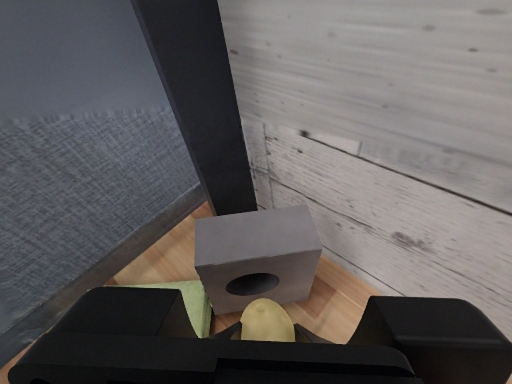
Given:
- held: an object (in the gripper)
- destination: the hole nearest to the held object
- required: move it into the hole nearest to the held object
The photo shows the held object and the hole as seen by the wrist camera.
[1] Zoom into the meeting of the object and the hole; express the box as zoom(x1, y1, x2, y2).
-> zoom(190, 250, 300, 360)
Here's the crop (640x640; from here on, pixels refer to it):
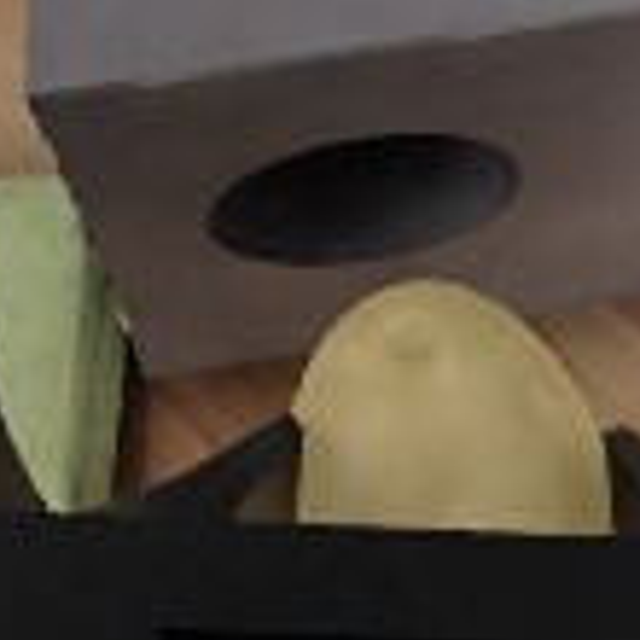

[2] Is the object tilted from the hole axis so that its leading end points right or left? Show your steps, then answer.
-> Leading end at x=400, y=286
20 mm back along its center line: x=445, y=499
If it were straight, that would be at x=432, y=495
The difference has a component of 12.4 px right
At about 10.37 px/mm, that's 12.4 / 10.37 = 1.2 mm
Its tail end leans asin(1.2 / 20) = 3° that way, so its leading end points left
=> left

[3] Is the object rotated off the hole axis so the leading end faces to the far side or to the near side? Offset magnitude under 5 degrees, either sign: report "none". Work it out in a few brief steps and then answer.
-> If it were straight, the object would be seen about 69° from end-on
It's seen about 79° from end-on
Its tail end leans 79 - 69 = 10° to the far side, so its leading end points to the near side
=> near side

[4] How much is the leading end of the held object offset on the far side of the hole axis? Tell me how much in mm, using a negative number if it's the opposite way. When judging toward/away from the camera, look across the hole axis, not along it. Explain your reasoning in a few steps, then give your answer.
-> Leading end at x=400, y=286, hole at x=366, y=204
Gap along the axis ≈ 11.5 mm
Pushed straight in, it lands at x=384, y=181
Its miss has a component of 19.7 px to the near side
Scale that way ≈ 3.84 px/mm
Offset = 19.7 / 3.84 = 5.1 mm
=> -5.1

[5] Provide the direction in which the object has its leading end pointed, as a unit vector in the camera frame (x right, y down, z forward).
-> [-0.21, -0.80, 0.55]
